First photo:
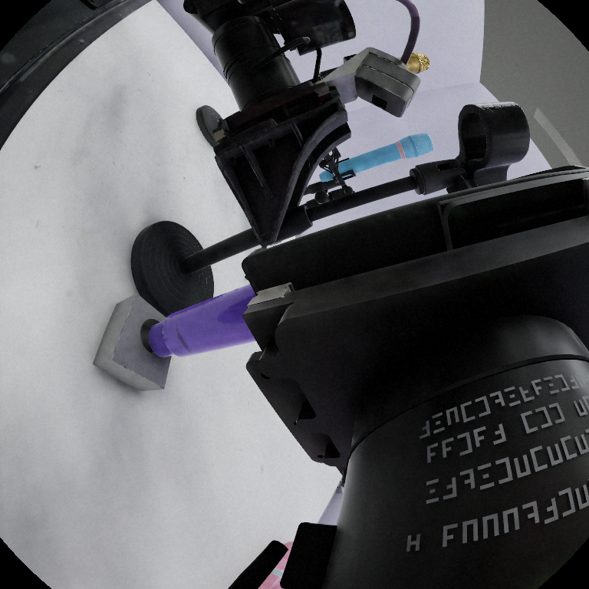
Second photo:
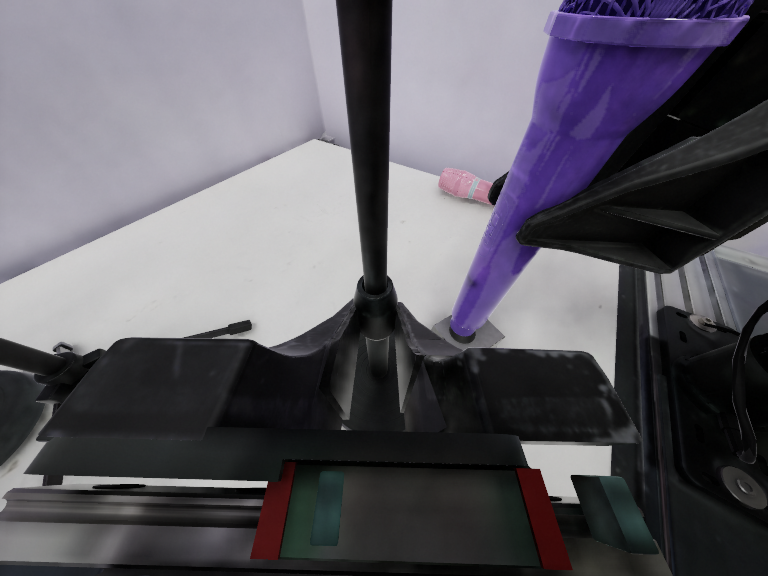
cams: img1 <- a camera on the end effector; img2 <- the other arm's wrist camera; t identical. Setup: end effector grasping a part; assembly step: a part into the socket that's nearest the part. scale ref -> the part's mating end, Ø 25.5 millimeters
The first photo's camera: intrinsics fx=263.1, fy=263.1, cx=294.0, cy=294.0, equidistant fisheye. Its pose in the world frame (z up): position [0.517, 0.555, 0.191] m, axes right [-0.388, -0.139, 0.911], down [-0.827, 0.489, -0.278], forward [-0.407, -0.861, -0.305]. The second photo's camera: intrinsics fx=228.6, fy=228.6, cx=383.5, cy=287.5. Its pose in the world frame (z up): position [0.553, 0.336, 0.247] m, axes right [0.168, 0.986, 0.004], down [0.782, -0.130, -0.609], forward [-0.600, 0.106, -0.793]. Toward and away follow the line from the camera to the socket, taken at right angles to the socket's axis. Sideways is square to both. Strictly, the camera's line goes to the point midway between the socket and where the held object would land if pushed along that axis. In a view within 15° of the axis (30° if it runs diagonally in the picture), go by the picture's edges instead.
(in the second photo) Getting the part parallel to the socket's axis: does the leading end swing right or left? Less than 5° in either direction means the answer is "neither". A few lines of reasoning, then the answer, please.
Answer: Leading end at [462, 325]
50 mm back along its center line: [478, 297]
If it were straight, that would be at [478, 297]
The difference has a component of 0.2 px left
At about 1.26 px/mm, that's 0.2 / 1.26 = 0.2 mm
Its rear end leans asin(0.2 / 50) = 0° that way
Final answer: neither
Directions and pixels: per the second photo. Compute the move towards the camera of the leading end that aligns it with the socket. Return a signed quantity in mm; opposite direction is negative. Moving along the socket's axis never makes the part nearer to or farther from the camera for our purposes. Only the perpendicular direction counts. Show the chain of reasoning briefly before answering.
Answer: The second photo: leading end at [462, 325], socket at [462, 331]
The first photo: leading end at [160, 340], socket at [154, 336]
Let g be the gap along the axis, d the offset away from the second photo's camera, and s the offset to the right in the second photo
s ≈ -2.9 mm
In the second photo it looks 5.2 mm out along the axis: 0.54 g + 0.84 d + 0.01 s = 5.2
In the first photo it looks 3.9 mm out along the axis: 0.65 g - 0.27 d - 0.71 s = 3.9
Solving: g = 4.3 mm, d = 3.5 mm
Final answer: +3.5
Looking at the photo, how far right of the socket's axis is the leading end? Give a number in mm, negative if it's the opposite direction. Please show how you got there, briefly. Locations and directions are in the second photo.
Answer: Leading end at [462, 325], socket at [462, 331]
Gap along the axis ≈ 4.3 mm
Pushed straight in, it lands at [461, 327]
Its miss has a component of 3.0 px left
Scale that way ≈ 1.04 px/mm
Offset = 3.0 / 1.04 = 2.9 mm
Final answer: -2.9
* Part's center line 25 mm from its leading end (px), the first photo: [183, 333]
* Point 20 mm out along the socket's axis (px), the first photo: [171, 331]
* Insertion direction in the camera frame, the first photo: [-0.91, 0.28, 0.30]
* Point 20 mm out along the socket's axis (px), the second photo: [468, 321]
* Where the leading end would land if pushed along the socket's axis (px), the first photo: [157, 341]
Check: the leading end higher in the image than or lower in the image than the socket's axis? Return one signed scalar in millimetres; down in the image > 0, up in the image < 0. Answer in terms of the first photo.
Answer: +4.3
